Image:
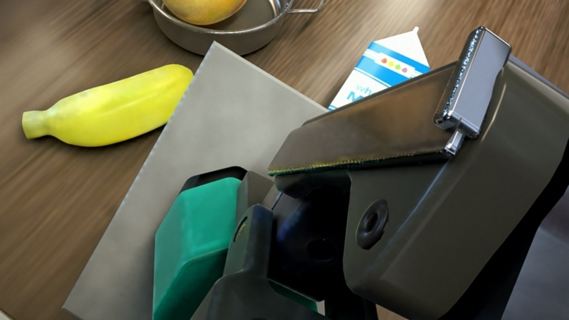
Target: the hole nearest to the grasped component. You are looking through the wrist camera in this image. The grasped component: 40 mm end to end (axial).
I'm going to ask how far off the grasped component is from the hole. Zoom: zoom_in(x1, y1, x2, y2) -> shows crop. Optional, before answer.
zoom_in(90, 40, 370, 320)
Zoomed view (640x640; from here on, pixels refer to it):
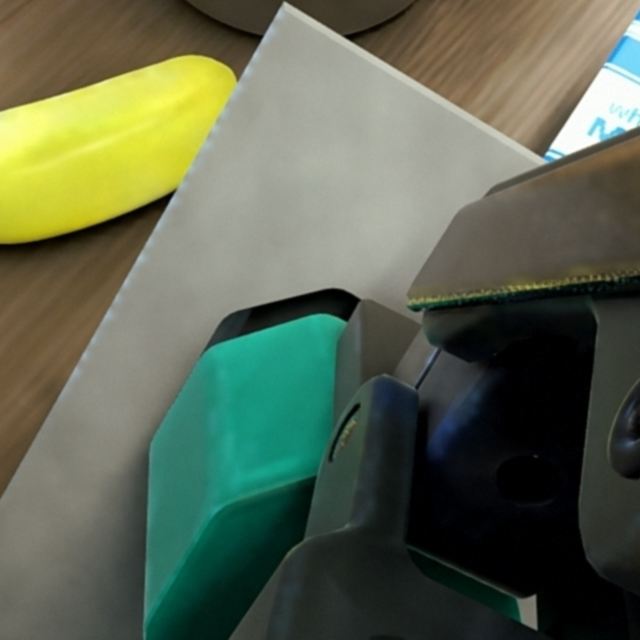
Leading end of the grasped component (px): [302, 453]
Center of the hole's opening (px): [316, 440]
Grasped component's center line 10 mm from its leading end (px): [310, 491]
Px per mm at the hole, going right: 7.2
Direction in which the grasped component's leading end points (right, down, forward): [-0.22, -0.34, 0.92]
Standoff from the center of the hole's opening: 7.4 mm
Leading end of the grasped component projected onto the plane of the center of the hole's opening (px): [311, 439]

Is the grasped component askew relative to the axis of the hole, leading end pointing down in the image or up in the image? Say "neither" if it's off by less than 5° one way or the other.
Up

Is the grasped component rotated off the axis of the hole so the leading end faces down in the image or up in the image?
Up
